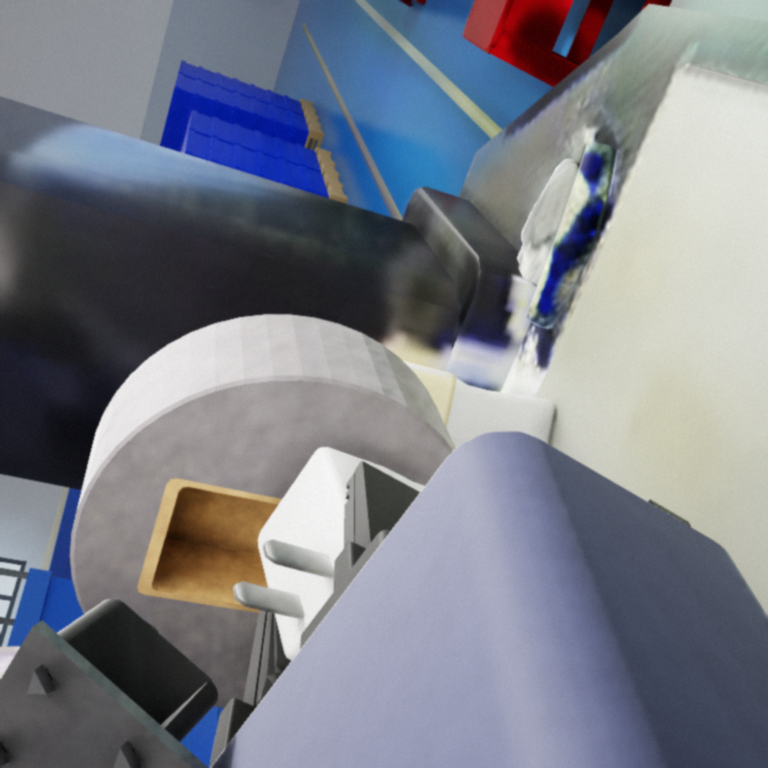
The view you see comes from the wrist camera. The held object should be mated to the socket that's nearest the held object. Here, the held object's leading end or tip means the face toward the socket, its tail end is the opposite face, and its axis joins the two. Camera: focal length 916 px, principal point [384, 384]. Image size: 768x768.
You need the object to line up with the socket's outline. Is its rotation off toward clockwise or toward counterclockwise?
It's off toward clockwise.

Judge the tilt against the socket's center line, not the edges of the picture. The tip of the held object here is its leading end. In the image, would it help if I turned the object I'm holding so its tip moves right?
Yes

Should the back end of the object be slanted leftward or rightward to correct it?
It should be slanted leftward.

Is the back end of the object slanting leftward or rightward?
It slants rightward.

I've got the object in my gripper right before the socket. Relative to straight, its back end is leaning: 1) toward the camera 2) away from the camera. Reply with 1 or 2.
2

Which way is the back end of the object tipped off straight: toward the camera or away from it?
The back end is tipped away from the camera.

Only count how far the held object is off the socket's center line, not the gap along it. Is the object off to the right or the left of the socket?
It's off to the right.

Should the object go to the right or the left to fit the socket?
It should go to the left.

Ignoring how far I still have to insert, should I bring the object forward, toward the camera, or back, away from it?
I should bring it back.

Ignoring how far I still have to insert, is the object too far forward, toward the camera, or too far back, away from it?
It's too far forward.
